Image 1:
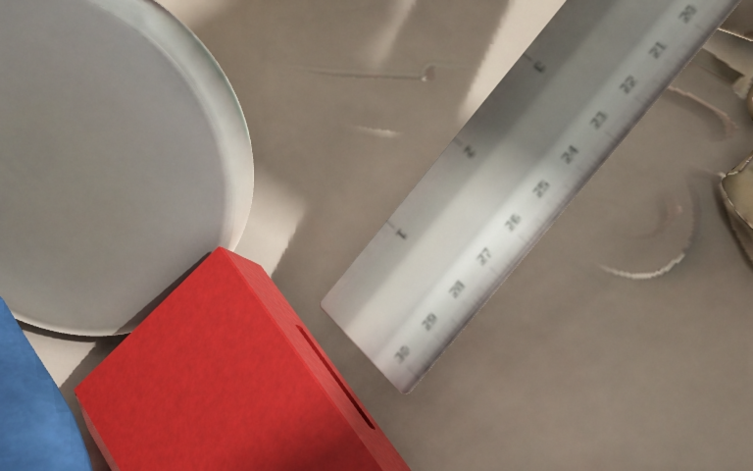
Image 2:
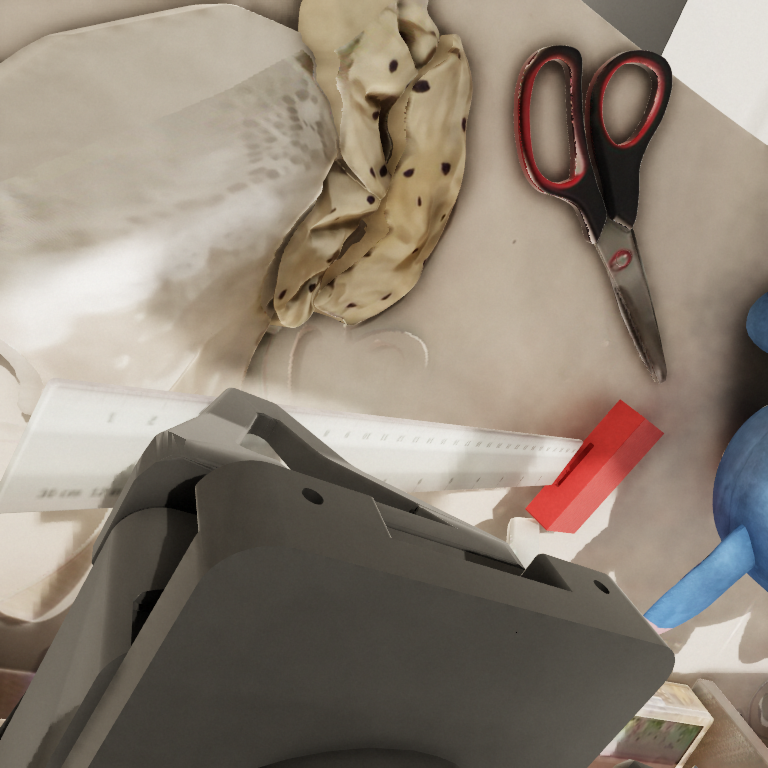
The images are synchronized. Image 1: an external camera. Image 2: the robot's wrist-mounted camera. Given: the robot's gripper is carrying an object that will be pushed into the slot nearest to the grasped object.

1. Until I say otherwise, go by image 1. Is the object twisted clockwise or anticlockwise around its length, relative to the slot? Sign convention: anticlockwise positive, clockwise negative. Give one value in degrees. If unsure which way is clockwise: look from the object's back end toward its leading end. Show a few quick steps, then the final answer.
Across its leading end, its midline runs from (318, 305) to (405, 396)
Matched to the slot, that would run from (319, 306) to (404, 396)
So it's rolled about 2° anticlockwise
Answer: 2
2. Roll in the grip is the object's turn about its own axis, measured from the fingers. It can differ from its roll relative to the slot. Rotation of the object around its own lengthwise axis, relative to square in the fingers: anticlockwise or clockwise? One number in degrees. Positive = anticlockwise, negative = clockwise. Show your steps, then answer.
Across its leading end, its midline runs from (318, 305) to (405, 396)
Square in the fingers, that would run from (318, 305) to (405, 396)
So it's rolled about 0°
Answer: 0
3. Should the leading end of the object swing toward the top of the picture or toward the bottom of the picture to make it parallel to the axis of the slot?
up
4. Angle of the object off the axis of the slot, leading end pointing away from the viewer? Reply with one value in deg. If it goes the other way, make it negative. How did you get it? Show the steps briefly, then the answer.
If it were straight, the object would be seen about 77° from end-on
It's seen about 77° from end-on
Its back end leans 77 - 77 = 0°
Answer: 0
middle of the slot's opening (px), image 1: (334, 375)
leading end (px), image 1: (360, 349)
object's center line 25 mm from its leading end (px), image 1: (426, 270)
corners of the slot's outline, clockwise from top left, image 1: (294, 323), (300, 326), (376, 430), (370, 428)
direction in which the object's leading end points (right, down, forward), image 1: [-0.63, 0.77, 0.15]
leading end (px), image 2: (566, 462)
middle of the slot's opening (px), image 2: (574, 465)
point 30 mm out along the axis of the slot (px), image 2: (557, 458)
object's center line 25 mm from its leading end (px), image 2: (550, 462)
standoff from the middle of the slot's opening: 8.5 mm
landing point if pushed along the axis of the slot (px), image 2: (570, 464)
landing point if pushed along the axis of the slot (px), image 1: (335, 373)
